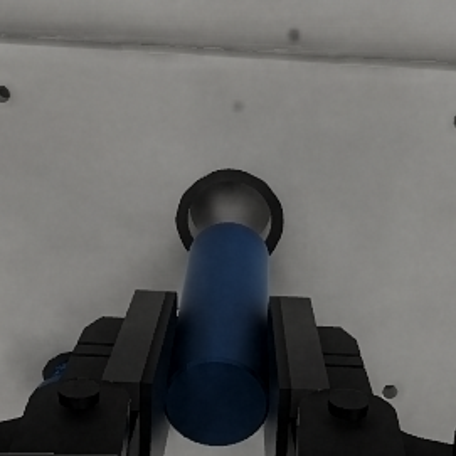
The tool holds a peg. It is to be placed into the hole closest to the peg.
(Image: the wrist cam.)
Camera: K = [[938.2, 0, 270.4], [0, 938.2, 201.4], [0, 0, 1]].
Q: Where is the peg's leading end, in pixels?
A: (228,258)
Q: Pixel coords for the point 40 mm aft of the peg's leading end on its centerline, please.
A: (219,369)
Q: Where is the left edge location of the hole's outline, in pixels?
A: (187,218)
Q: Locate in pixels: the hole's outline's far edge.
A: (226,260)
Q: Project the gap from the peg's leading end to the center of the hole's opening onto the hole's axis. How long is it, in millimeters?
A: 7.2 mm
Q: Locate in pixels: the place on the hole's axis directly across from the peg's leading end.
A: (228,233)
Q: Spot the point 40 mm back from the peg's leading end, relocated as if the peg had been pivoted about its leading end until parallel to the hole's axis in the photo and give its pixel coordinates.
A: (222,352)
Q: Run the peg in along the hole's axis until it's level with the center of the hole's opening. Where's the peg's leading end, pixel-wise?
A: (229,245)
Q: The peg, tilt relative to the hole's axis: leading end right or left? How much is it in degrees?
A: right, 1°
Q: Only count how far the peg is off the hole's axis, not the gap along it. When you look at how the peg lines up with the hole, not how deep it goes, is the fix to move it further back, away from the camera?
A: No
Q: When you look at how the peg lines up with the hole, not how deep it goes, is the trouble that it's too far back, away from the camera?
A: Yes
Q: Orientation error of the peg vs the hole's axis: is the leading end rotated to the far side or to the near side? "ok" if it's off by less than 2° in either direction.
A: near side
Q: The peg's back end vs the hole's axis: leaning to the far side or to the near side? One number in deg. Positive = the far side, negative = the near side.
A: 4
